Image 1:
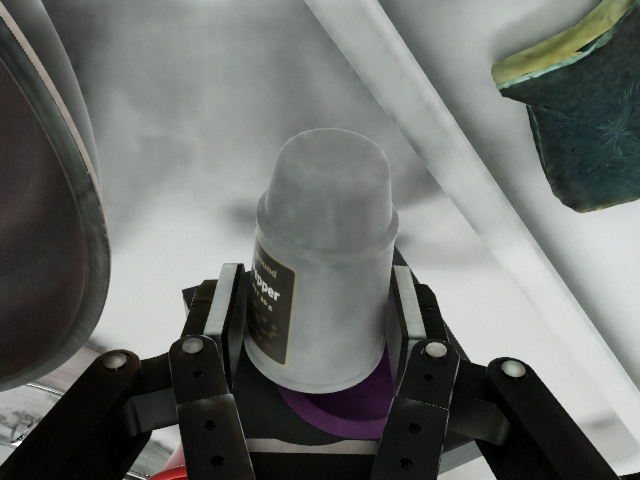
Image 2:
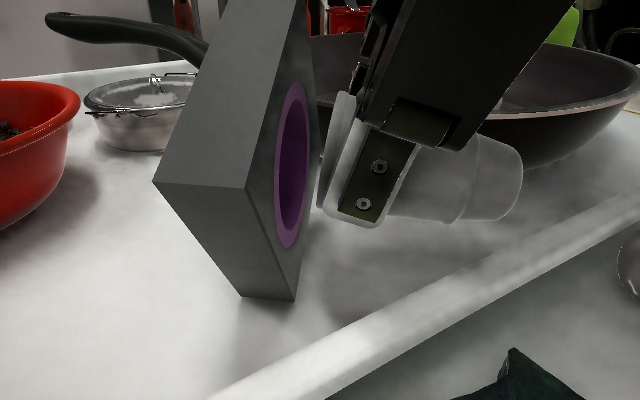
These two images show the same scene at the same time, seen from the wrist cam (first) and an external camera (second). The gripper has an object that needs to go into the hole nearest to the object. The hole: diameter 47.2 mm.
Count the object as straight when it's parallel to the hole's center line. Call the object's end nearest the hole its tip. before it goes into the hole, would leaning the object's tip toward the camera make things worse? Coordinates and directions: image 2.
yes

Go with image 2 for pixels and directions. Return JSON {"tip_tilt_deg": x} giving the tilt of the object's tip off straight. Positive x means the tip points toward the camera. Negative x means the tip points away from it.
{"tip_tilt_deg": 4}

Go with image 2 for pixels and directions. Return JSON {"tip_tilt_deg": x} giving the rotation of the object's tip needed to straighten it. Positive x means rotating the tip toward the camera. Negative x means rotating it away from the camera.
{"tip_tilt_deg": -4}

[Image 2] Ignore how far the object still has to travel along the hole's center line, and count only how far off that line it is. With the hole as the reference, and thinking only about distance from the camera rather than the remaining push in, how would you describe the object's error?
Further from the camera than the target

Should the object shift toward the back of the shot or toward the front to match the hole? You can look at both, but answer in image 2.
Toward the front

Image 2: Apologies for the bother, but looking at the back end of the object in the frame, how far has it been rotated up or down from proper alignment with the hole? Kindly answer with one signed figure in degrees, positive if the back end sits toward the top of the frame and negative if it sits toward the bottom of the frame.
-7°

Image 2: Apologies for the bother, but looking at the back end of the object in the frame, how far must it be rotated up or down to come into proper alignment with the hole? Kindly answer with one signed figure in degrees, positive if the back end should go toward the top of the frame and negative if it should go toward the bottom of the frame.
+7°

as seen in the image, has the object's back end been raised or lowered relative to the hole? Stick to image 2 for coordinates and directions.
it's been lowered.

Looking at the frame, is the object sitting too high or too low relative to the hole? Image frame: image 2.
Too high

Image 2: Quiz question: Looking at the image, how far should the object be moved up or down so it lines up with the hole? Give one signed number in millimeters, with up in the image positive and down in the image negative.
-7 mm
